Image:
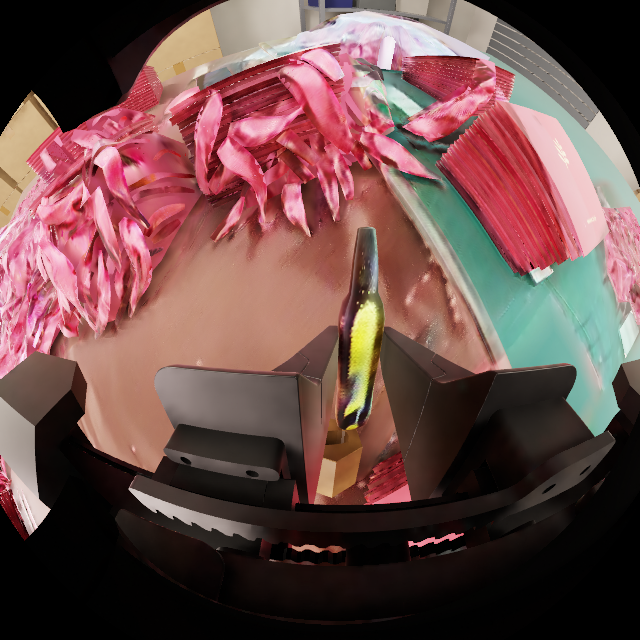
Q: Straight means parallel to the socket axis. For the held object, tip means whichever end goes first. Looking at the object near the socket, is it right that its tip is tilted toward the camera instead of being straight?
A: No

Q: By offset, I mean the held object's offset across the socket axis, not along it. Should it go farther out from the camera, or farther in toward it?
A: Farther in toward the camera, 7.4 mm.

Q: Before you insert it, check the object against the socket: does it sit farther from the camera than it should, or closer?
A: Farther

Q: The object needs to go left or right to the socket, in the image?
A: Left

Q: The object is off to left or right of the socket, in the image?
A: Right
